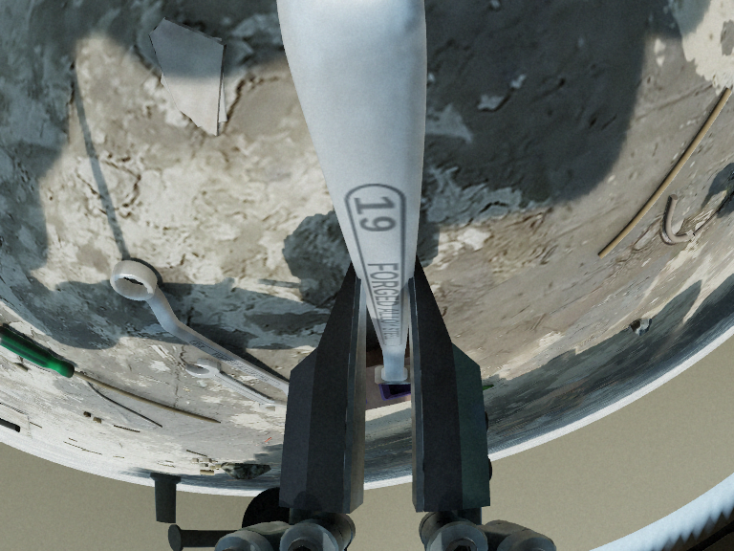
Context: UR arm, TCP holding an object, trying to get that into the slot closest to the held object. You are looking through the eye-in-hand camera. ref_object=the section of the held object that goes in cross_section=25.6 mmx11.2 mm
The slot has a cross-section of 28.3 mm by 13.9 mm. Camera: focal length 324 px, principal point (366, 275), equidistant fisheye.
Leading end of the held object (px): (394, 376)
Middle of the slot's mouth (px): (400, 386)
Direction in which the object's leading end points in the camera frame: [0.09, 0.38, 0.92]
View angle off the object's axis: 5°
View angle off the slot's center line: 8°
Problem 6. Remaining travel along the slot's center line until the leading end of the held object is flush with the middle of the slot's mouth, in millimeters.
Can't tell exactly from nearly end-on: roughly 16 to 42 mm. A look from the side would help.
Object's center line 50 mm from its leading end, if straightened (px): (381, 380)
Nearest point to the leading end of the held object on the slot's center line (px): (396, 388)
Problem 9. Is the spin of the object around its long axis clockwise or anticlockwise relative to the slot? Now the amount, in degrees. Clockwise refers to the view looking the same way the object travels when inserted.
Clockwise, 13°
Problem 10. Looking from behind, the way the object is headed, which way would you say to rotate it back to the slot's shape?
Counterclockwise.
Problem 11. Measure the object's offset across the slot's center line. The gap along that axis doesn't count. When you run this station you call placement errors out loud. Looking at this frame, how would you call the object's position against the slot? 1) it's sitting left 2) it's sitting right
1
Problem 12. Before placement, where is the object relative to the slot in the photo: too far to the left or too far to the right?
It's too far to the left.
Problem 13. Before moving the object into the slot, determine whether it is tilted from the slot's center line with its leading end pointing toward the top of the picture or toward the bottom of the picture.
Down
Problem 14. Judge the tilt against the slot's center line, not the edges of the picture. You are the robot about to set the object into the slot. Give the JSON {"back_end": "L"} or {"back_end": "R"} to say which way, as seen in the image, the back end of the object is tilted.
{"back_end": "R"}
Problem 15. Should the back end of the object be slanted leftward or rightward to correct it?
It should be slanted leftward.
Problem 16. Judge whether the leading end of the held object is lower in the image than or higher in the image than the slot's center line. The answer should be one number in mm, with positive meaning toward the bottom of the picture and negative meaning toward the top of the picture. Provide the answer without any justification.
-8.7
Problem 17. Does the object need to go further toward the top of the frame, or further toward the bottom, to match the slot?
Further toward the bottom
